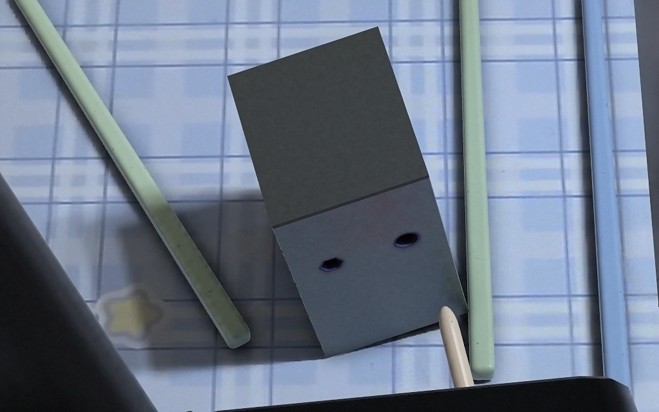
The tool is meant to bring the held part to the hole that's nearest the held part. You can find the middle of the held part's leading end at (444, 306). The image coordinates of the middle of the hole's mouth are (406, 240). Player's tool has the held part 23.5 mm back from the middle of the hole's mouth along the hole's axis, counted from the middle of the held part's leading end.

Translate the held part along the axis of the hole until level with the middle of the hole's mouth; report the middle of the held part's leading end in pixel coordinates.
(420, 234)
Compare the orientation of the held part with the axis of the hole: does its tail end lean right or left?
Left
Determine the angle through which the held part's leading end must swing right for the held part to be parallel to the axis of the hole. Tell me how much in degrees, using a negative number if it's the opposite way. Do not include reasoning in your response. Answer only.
-4
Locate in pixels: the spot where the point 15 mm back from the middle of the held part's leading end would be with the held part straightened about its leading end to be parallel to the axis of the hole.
(459, 353)
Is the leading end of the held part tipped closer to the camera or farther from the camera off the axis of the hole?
Closer
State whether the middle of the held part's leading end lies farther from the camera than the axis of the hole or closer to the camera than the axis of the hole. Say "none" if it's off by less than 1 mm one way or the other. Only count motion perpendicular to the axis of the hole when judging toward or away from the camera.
none
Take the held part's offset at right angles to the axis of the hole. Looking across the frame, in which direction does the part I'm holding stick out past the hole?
To the right.
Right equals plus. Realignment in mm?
-3.9 mm
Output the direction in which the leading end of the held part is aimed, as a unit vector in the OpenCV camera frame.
[-0.22, -0.91, 0.35]
